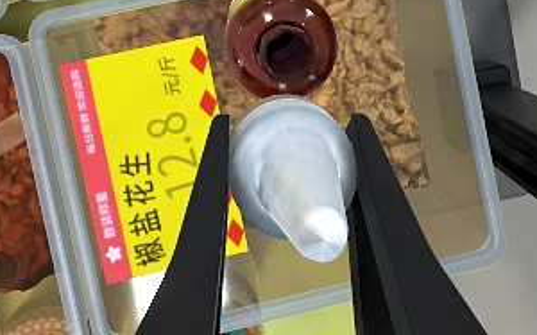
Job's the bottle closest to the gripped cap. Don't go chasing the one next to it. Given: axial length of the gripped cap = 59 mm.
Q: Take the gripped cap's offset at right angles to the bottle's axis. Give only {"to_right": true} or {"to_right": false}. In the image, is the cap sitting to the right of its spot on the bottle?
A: {"to_right": false}
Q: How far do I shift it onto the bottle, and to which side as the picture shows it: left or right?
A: 8.9 mm to the right
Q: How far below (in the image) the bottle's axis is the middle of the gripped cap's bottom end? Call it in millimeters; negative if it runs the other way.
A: 9.5
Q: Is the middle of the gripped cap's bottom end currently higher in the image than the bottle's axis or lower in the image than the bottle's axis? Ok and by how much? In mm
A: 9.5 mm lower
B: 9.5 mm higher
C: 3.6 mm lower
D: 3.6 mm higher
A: A
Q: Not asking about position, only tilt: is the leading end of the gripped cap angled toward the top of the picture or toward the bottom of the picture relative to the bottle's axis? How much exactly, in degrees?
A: 7° down
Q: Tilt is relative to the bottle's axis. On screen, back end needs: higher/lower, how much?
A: Lower, 7°
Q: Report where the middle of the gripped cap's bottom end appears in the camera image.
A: [284, 152]
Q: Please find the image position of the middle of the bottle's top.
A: [288, 57]
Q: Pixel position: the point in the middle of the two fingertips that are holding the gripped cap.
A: [289, 122]
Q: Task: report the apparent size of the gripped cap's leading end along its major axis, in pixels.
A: 120
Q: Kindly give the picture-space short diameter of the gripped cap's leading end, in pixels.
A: 115
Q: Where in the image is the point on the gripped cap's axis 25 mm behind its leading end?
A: [297, 179]
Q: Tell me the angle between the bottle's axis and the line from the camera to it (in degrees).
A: 10
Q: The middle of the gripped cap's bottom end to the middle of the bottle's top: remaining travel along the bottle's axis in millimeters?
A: Unclear when looking along the axis: probably 75 to 98 mm. A side view would settle it.
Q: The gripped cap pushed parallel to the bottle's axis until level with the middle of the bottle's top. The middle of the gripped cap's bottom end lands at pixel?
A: [265, 82]
